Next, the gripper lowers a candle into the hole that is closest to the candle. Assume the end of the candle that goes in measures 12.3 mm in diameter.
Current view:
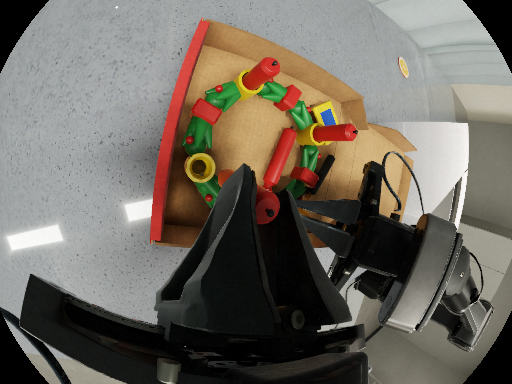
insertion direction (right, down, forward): [-0.40, -0.19, 0.90]
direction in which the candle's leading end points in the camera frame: [-0.38, -0.26, 0.89]

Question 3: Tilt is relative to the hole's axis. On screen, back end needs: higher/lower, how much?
Higher, 4.3°

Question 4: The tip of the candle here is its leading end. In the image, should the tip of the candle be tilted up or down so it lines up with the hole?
down

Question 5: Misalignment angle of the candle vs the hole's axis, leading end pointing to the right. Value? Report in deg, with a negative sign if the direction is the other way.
1.2
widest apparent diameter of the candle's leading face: 15 px
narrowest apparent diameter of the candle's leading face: 14 px
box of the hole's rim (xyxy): [189, 156, 212, 179]
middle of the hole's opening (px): (200,168)
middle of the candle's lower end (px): (224,176)
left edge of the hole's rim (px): (189,168)
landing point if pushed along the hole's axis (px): (224,176)
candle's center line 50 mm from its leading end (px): (245,193)

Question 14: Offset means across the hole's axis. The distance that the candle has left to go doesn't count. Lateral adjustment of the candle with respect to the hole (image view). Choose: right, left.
Left

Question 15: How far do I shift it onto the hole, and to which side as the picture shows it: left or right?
19.1 mm to the left

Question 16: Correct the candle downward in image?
No

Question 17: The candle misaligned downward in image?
Yes

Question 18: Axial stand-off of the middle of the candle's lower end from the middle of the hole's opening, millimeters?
Can't tell exactly from nearly end-on: about 0 to 5 mm. A side view would settle it.
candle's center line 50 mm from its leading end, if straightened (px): (247,186)
